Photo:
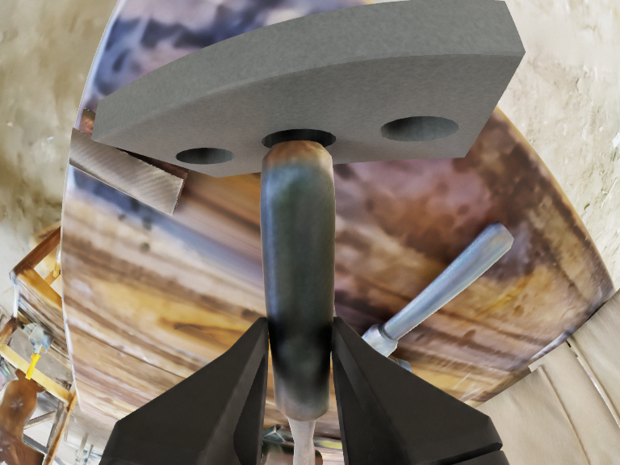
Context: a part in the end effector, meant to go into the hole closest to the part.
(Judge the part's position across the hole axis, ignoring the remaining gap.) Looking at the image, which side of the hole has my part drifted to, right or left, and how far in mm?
Left, 0.7 mm

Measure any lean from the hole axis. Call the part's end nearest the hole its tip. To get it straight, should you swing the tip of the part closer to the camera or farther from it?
farther

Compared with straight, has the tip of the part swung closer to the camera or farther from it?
closer

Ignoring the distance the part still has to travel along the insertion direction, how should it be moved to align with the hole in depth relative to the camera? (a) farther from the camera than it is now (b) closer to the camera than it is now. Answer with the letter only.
b

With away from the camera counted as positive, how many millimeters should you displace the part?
-3.2 mm
